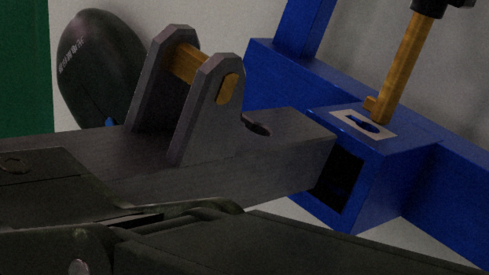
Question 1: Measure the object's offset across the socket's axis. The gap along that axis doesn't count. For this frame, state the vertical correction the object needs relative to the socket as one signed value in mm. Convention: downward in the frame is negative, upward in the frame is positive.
-10 mm
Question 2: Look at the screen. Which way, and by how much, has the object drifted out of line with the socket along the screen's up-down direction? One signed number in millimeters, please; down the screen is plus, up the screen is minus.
-10 mm
